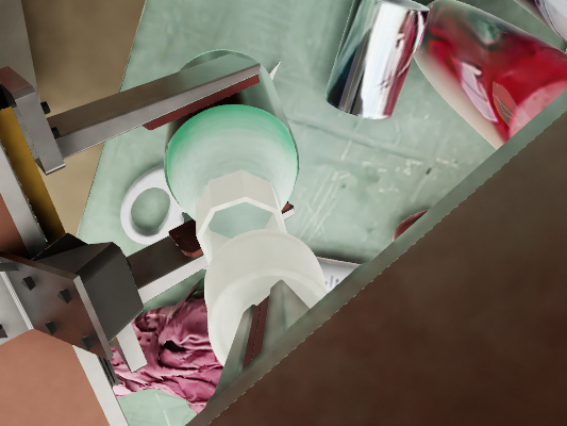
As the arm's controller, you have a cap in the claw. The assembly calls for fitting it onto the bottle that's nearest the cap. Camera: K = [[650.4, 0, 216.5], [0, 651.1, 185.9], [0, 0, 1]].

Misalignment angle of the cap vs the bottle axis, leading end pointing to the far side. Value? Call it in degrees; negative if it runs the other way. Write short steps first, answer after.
If it were straight, the cap would be seen about 36° from end-on
It's seen about 23° from end-on
Its rear end leans 36 - 23 = 13° to the near side, so its leading end points to the far side
Answer: 13
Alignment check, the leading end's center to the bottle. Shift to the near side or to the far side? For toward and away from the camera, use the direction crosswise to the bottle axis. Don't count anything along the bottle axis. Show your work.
Leading end at [263, 284], bottle at [242, 237]
Gap along the axis ≈ 15.7 mm
Pushed straight on, it lands at [257, 251]
Its miss has a component of 16.2 px to the far side
Scale that way ≈ 2.98 px/mm
Offset = 16.2 / 2.98 = 5.4 mm
Answer: near side
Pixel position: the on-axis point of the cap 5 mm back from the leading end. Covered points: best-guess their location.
[264, 291]
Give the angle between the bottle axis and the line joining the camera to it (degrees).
32
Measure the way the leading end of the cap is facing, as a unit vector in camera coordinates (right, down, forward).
[-0.02, -0.24, 0.97]
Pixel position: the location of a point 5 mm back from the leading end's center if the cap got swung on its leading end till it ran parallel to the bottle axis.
[265, 295]
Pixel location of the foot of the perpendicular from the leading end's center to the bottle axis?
[247, 269]
